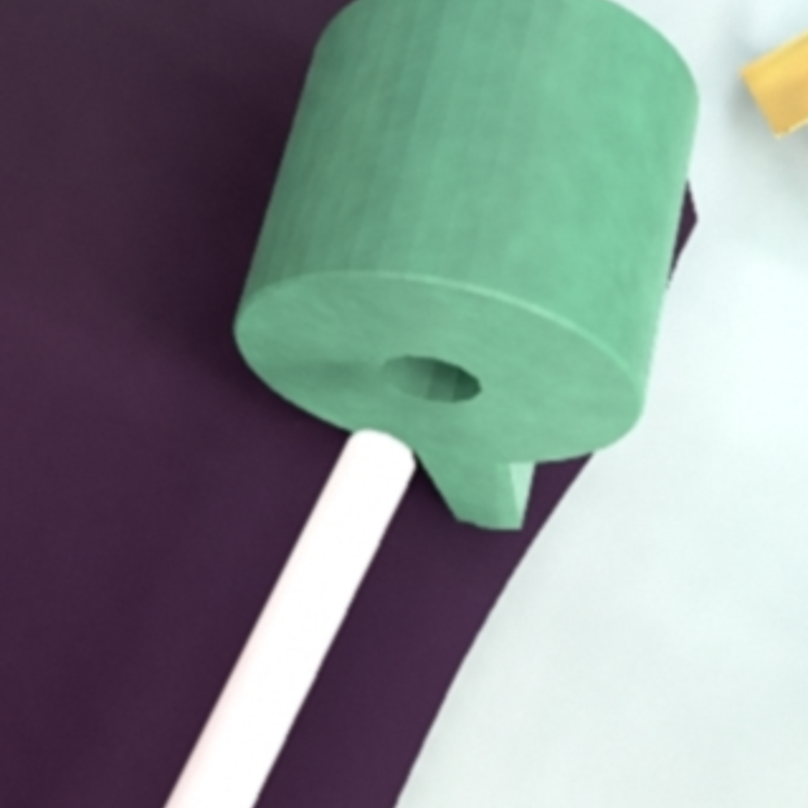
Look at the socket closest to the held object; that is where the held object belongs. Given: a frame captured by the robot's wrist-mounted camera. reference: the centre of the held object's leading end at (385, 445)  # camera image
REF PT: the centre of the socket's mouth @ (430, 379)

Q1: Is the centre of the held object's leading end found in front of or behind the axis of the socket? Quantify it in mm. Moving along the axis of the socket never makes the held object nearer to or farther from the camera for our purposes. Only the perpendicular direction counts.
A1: In front, 0.4 mm
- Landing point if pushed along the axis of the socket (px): (403, 372)
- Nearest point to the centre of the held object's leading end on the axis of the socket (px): (412, 453)
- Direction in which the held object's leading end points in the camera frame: [0.46, -0.84, 0.29]
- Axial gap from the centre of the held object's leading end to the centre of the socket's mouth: 10.0 mm
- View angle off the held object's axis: 68°
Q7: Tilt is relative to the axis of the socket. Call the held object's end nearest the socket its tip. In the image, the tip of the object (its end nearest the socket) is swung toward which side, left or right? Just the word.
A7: right
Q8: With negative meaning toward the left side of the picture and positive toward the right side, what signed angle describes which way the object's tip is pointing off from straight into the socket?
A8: +11°
